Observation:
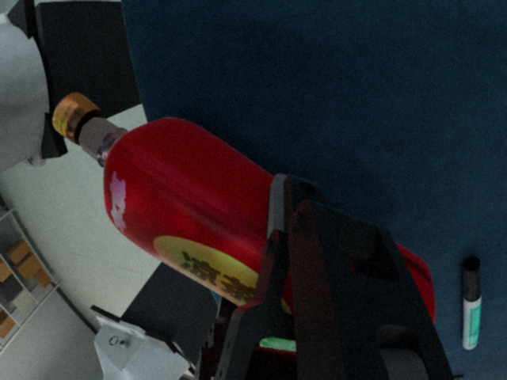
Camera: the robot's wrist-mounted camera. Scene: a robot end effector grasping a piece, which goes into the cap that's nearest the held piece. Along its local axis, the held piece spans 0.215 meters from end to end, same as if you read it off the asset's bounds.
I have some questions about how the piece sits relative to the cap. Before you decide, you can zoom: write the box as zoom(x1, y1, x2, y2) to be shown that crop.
zoom(20, 80, 180, 240)
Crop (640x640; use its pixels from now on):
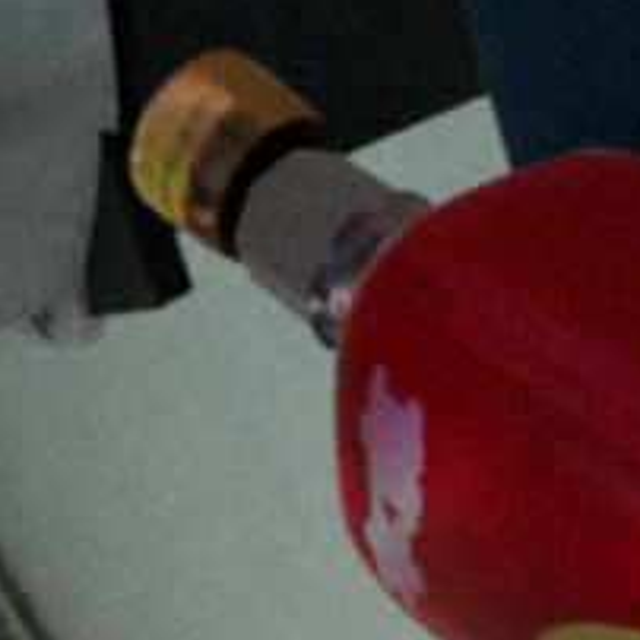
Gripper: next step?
Tilt the piece's back end 10 degrees away from the viewer, pivoting on its leading end. Shift the piece 2 mm toward the top of the picture. Then guide it straight in.
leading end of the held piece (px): (293, 215)
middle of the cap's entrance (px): (276, 191)
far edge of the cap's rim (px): (308, 215)
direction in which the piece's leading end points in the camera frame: [-0.85, -0.51, 0.13]
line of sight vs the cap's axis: 55 degrees
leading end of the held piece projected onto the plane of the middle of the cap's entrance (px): (270, 197)
